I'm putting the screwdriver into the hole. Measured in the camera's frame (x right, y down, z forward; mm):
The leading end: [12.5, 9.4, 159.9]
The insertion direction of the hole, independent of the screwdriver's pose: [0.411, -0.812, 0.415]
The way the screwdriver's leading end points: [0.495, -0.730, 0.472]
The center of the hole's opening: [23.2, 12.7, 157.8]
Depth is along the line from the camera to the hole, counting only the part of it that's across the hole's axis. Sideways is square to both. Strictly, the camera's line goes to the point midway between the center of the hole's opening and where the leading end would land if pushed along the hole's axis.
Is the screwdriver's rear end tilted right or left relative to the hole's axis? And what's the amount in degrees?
left, 6 degrees

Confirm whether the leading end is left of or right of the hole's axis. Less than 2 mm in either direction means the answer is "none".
left

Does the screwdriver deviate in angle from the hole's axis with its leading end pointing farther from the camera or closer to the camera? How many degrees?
farther, 5 degrees

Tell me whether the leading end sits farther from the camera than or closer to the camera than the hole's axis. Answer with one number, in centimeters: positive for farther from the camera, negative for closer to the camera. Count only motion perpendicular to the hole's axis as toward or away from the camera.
0.1
